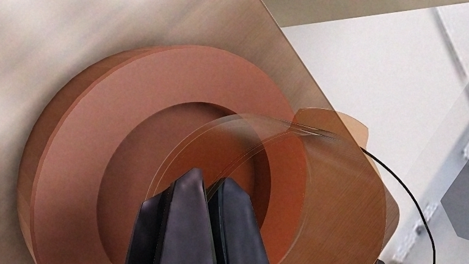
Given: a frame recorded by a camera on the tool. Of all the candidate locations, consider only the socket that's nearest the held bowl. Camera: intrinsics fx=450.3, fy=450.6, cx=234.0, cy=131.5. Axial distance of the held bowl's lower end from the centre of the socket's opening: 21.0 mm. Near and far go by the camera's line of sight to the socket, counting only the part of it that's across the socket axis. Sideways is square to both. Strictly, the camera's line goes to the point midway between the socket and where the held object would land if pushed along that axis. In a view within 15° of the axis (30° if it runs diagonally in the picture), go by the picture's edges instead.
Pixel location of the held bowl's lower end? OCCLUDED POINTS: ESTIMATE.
[234, 208]
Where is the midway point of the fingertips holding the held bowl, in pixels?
[195, 188]
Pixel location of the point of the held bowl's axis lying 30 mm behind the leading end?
[277, 241]
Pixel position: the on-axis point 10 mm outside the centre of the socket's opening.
[205, 205]
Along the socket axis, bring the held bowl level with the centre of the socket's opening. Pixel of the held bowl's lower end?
[208, 195]
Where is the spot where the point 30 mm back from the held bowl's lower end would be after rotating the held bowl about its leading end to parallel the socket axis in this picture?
[282, 233]
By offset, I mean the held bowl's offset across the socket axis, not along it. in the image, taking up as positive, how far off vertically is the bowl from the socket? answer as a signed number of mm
+4.3 mm
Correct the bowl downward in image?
Yes
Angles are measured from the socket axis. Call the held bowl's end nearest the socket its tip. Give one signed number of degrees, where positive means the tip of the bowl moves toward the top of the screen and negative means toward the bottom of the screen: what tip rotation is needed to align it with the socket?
-6.0
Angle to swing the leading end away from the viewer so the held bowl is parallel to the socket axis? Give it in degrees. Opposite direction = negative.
-0.2
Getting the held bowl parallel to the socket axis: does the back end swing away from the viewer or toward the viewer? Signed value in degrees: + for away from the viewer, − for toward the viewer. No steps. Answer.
0.2
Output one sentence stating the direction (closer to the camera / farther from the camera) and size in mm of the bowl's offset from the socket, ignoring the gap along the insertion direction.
The bowl is 6.1 mm farther from the camera.
